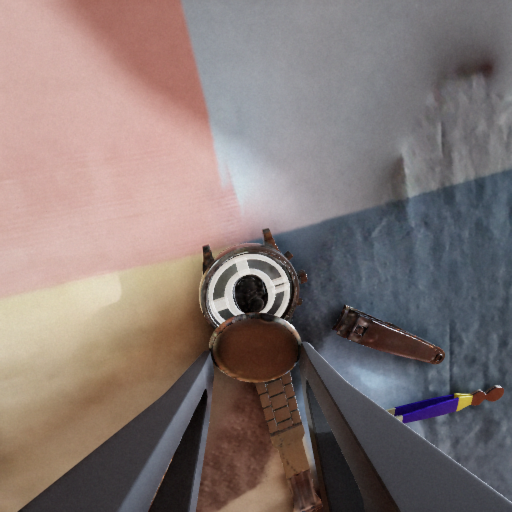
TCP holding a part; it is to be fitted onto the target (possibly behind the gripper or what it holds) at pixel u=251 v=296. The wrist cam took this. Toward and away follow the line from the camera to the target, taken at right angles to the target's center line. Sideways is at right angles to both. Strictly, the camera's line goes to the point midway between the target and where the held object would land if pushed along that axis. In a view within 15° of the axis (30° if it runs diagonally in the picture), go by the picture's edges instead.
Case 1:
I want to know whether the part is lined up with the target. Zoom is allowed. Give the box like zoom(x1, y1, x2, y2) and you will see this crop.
zoom(120, 200, 370, 450)
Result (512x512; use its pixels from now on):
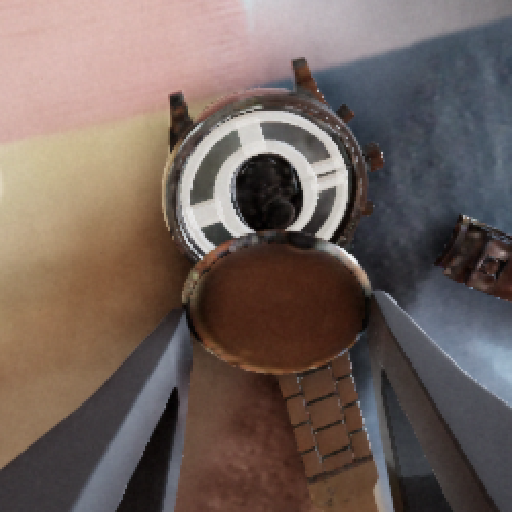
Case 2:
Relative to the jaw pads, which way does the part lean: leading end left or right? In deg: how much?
Hard to tell from this view: somewhere between 18 degrees left and 22 degrees right. I'd look again from closer, or from another side.
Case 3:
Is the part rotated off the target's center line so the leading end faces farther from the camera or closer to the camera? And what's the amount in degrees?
7 degrees closer
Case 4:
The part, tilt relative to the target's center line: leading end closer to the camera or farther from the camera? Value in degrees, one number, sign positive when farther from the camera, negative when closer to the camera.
-7
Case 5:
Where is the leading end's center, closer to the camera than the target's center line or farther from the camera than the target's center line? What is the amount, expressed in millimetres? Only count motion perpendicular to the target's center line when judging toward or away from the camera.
19.9 mm farther
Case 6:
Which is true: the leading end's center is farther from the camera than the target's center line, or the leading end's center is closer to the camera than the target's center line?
Farther
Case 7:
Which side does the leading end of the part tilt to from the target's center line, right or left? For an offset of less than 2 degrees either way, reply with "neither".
Right
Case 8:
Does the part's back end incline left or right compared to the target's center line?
Left
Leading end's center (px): (277,303)
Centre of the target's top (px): (268,196)
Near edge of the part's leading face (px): (241,233)
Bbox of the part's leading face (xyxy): [183, 228, 371, 367]
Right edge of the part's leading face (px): (368,279)
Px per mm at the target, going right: 4.8
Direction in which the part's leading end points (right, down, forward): [0.00, -0.43, 0.90]
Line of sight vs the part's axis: 46 degrees
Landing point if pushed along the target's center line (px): (271,286)
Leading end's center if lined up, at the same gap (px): (274,208)
